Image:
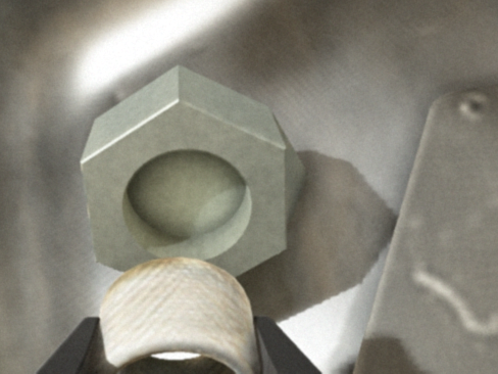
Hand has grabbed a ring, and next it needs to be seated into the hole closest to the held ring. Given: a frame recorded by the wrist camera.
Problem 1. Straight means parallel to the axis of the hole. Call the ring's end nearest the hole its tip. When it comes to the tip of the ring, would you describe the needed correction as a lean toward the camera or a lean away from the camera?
Away

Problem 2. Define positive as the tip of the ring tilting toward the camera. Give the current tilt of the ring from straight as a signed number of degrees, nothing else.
5

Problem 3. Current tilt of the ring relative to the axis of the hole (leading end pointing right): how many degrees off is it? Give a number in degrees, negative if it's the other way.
0

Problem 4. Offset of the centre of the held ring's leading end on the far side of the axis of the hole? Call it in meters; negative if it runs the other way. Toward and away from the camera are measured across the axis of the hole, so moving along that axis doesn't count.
+0.003
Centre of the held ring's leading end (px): (175,315)
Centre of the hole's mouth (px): (186,208)
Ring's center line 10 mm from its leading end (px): (175,356)
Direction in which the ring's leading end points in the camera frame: [-0.02, -0.46, 0.89]
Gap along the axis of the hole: 0.036 m
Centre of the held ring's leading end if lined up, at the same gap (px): (189,301)
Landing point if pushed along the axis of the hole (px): (176,219)
